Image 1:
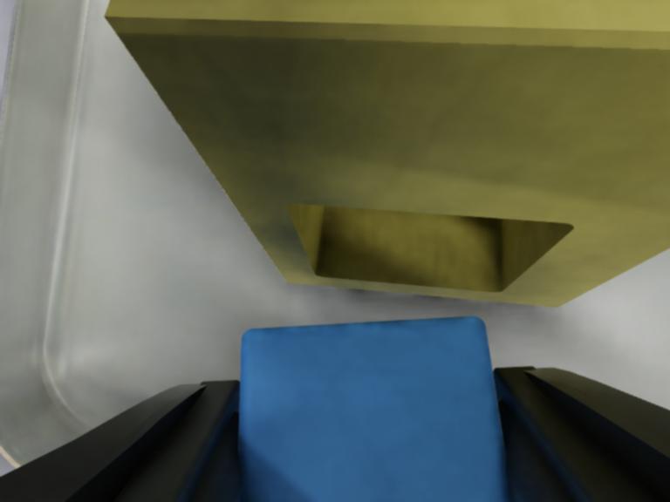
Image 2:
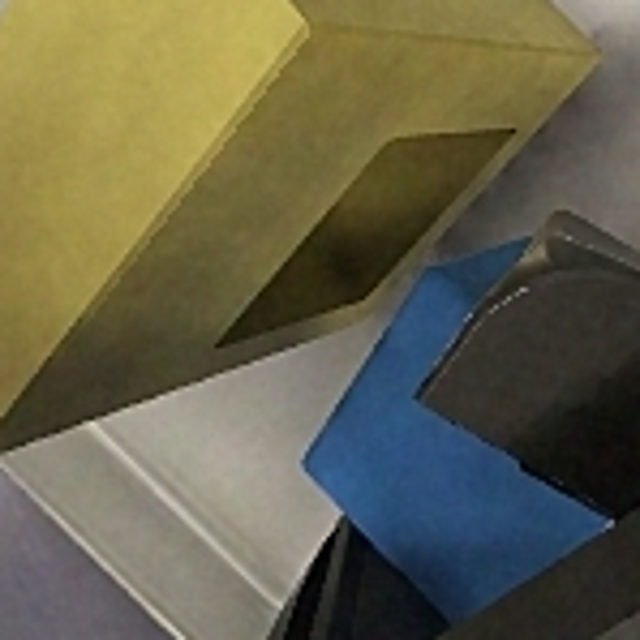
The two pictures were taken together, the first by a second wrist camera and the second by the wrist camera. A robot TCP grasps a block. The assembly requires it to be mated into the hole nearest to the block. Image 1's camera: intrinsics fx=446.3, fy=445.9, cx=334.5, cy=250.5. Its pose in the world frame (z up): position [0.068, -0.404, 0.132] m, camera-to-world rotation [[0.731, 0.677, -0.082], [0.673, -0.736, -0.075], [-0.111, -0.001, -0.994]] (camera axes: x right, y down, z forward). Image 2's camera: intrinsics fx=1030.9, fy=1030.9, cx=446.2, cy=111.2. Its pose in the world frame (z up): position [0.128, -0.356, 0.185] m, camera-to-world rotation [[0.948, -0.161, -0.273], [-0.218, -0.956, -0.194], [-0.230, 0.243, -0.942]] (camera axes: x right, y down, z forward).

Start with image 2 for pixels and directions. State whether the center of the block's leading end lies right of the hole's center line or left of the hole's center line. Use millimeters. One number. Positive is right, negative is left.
-5.1

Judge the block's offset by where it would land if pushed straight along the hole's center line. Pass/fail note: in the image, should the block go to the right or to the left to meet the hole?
To the right

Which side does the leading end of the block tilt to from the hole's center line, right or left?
Left

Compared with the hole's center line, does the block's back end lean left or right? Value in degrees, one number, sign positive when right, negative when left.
8

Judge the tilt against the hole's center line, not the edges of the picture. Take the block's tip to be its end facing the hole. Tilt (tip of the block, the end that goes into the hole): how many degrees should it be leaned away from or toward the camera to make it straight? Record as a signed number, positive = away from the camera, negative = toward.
-5°

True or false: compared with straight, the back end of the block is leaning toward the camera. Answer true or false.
true

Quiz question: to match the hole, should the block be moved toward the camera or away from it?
Toward it

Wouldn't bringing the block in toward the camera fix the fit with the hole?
Yes
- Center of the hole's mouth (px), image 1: [413, 256]
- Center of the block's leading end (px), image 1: [363, 337]
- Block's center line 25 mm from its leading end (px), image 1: [372, 485]
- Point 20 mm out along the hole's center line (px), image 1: [407, 365]
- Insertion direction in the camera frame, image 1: [0.11, -0.94, 0.32]
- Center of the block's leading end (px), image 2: [420, 340]
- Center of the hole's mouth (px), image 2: [375, 232]
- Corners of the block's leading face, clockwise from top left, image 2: [424, 262], [532, 230], [417, 400], [292, 466]
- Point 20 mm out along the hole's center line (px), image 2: [461, 334]
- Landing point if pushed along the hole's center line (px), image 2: [358, 264]
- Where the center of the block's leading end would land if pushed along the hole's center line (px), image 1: [370, 260]
